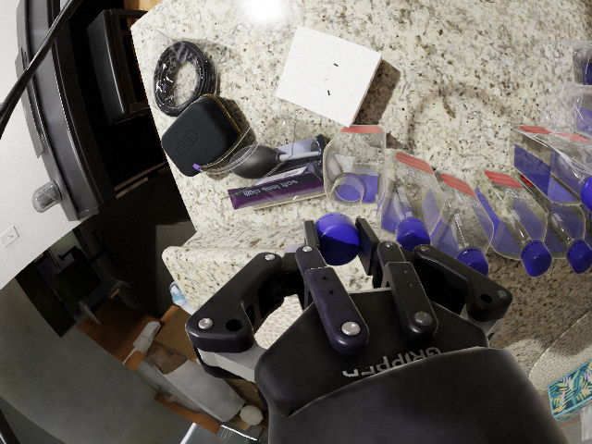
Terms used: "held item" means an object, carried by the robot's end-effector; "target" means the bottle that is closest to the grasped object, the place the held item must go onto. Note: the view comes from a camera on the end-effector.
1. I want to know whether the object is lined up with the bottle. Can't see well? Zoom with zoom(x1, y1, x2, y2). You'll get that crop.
zoom(270, 150, 380, 260)
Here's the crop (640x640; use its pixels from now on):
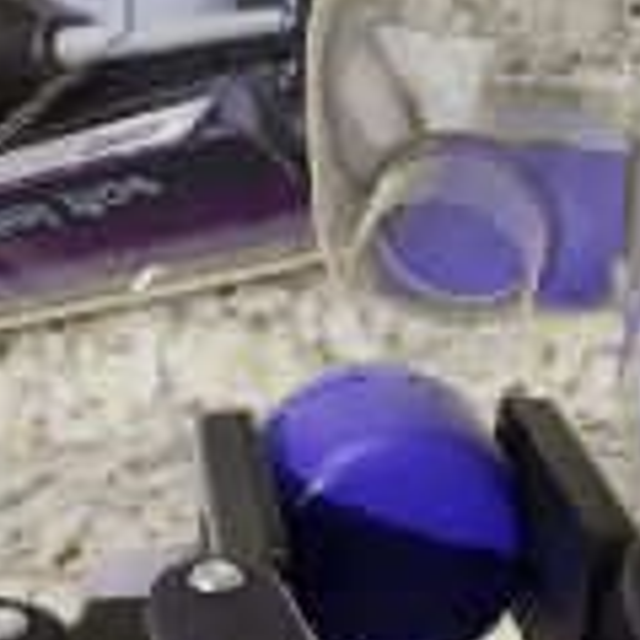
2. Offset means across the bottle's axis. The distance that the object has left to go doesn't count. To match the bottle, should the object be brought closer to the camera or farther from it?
Closer
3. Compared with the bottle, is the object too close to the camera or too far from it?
Too far
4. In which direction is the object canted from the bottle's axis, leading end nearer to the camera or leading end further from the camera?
further
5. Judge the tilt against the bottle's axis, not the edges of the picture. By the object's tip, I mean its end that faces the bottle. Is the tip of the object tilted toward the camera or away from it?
away
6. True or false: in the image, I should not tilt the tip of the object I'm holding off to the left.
True
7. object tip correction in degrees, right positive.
19
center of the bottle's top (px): [437, 288]
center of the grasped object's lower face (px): [368, 486]
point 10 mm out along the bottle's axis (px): [424, 322]
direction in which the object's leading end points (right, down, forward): [-0.05, -0.40, 0.92]
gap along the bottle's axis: 35.7 mm
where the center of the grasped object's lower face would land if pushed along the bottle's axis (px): [420, 344]
